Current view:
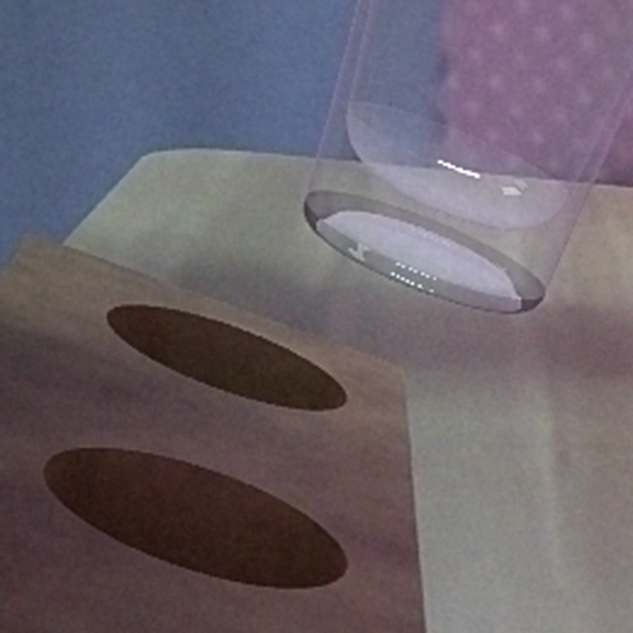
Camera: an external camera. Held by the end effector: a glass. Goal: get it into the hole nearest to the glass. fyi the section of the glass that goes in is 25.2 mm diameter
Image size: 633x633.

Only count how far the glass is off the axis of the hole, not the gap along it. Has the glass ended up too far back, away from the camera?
Yes

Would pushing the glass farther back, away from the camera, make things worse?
Yes

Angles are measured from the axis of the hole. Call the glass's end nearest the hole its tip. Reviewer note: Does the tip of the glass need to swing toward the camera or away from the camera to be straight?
The tip needs to swing 2° toward the camera.

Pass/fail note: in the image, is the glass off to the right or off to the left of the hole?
Off to the right

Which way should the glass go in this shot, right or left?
It should go left.

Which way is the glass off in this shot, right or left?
It's off to the right.
